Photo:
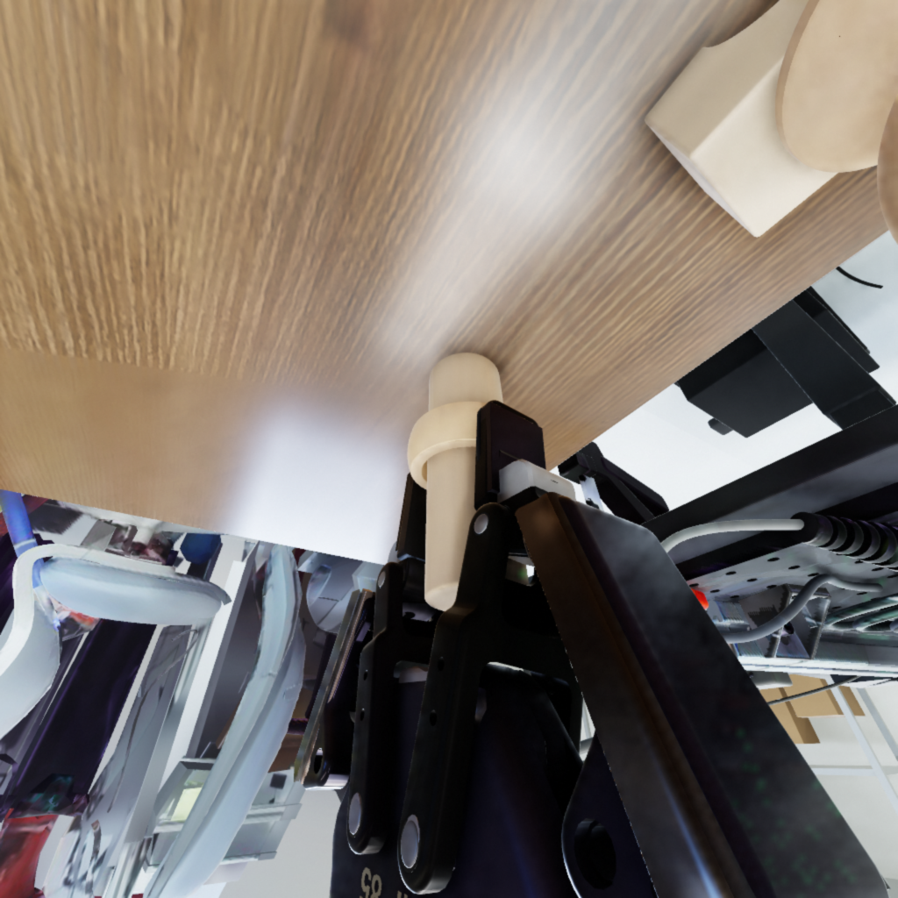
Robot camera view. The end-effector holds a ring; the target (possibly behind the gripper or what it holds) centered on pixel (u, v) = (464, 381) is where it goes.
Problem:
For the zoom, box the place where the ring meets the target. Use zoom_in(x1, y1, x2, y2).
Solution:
zoom_in(360, 310, 560, 510)
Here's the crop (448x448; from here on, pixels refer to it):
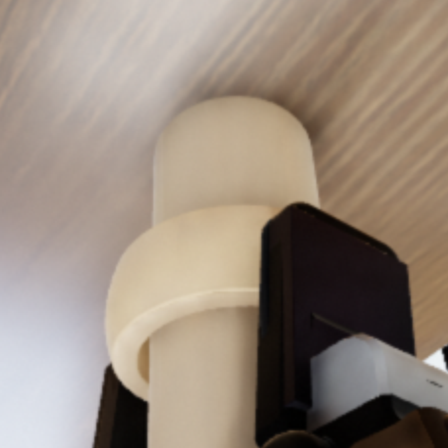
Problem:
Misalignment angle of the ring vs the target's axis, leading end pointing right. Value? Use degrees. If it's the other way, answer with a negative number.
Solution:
+1
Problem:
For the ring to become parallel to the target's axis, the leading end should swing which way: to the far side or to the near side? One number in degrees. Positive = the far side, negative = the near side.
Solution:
+4
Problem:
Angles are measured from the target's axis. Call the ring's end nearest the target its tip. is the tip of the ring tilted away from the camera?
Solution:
no
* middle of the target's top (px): (232, 159)
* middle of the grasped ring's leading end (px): (236, 281)
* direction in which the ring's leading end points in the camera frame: [-0.01, -0.83, 0.55]
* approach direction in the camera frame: [-0.02, -0.79, 0.61]
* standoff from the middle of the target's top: 0.0295 m
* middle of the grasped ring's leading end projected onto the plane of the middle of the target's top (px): (229, 161)
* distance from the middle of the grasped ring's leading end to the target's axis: 0.0006 m
